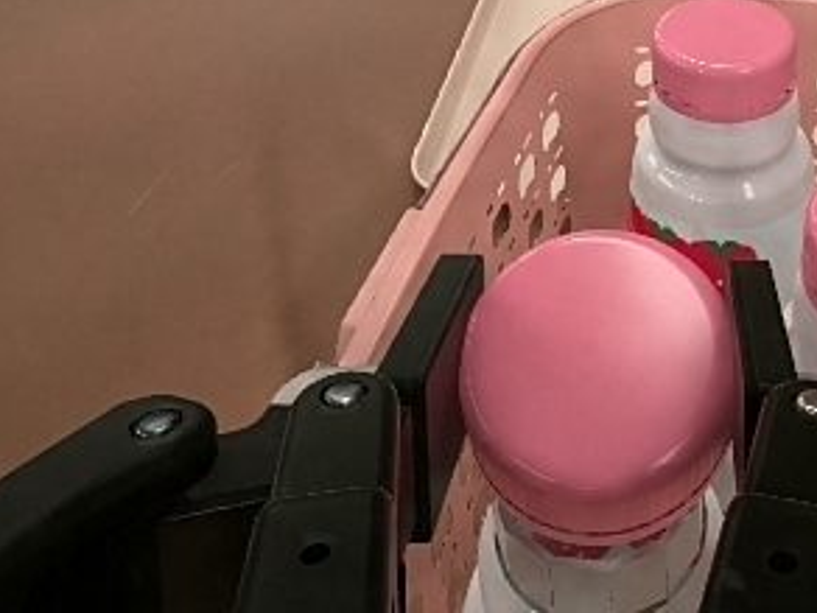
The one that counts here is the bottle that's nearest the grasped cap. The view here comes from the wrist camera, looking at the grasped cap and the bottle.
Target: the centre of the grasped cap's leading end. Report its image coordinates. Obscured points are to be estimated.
(602,398)
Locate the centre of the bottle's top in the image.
(596,461)
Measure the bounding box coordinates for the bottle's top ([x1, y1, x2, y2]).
[488, 372, 702, 568]
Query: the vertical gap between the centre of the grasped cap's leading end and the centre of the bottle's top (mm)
17 mm
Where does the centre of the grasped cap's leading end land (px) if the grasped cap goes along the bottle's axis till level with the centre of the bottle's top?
(607,469)
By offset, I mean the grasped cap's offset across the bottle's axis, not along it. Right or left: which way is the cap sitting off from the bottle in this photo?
right
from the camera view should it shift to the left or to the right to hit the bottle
to the left
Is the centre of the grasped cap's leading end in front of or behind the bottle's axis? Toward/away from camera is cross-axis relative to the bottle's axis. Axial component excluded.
in front
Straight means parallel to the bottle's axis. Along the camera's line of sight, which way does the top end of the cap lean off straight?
Toward the camera
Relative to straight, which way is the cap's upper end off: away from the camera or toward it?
Its upper end is off toward the camera.
